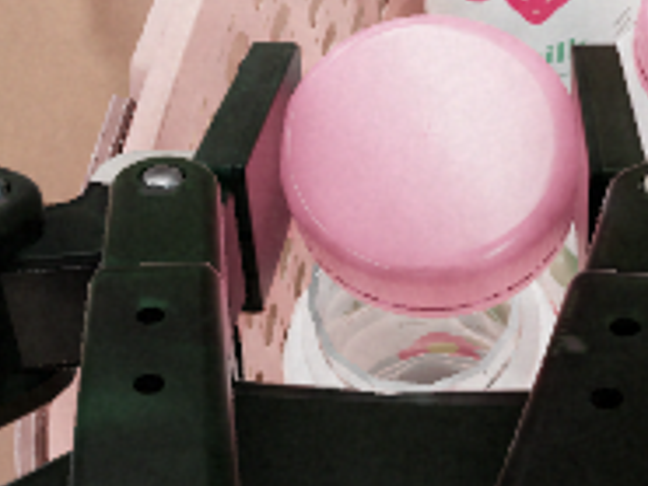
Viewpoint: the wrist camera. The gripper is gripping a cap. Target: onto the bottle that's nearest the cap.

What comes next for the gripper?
Move the cap 4.9 mm to the left and 6.9 mm nearer to the camera. Then slide it straight on.
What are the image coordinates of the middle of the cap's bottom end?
[434, 184]
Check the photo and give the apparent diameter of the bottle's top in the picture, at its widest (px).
217 px
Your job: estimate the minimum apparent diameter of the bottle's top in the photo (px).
195 px
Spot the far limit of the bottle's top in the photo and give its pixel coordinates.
[403, 196]
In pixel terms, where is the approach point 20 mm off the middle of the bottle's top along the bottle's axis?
[407, 252]
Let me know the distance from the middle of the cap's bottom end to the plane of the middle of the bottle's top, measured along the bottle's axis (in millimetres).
28.3 mm
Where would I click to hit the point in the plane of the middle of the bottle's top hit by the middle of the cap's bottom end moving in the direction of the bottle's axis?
[440, 249]
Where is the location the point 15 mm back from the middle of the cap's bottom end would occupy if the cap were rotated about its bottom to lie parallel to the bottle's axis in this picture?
[431, 141]
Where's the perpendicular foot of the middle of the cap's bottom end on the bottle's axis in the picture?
[404, 233]
